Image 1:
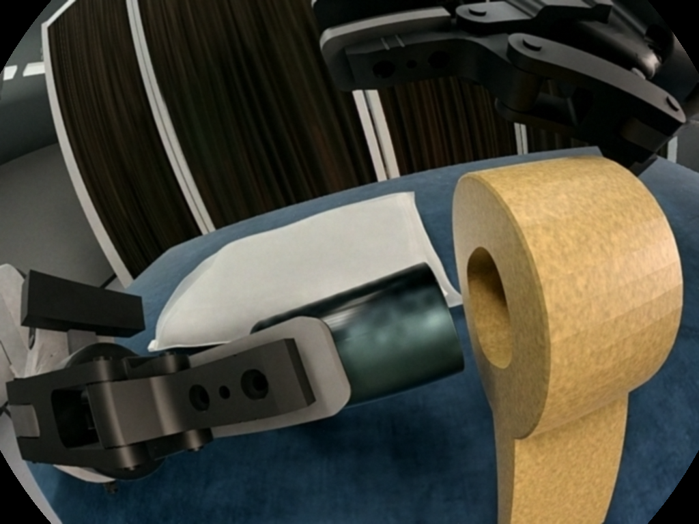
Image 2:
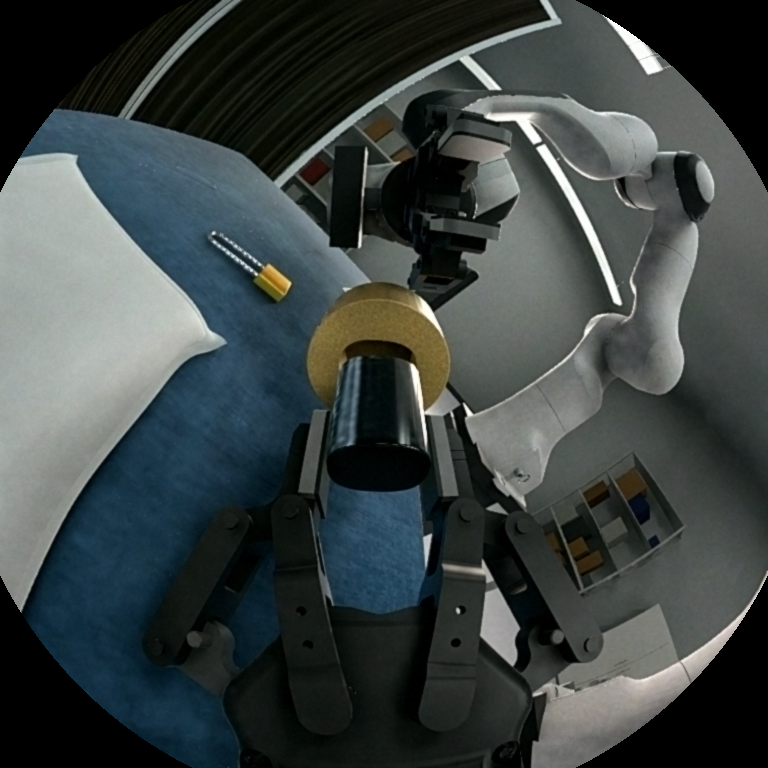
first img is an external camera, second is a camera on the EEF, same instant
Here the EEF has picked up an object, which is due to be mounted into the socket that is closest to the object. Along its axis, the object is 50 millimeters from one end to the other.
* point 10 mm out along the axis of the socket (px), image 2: [377, 380]
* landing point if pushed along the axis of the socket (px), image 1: [485, 306]
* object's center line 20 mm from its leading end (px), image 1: [374, 340]
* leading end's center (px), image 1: [441, 317]
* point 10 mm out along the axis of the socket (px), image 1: [452, 316]
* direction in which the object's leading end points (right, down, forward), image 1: [0.93, -0.34, -0.13]

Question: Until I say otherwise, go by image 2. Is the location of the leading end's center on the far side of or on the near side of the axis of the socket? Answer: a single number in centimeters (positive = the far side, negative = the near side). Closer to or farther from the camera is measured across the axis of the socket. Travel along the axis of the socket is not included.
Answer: -0.05
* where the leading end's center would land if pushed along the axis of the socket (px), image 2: [378, 369]
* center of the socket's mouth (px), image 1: [485, 308]
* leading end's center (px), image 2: [378, 382]

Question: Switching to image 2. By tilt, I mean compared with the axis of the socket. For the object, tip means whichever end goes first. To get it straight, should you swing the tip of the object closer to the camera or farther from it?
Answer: farther

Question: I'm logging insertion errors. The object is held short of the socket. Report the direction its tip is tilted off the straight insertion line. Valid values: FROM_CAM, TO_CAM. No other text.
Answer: TO_CAM
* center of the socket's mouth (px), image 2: [377, 370]

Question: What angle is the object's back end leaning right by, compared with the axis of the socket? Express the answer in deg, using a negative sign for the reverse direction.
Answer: 2

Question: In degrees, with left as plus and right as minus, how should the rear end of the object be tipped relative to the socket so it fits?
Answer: +2°
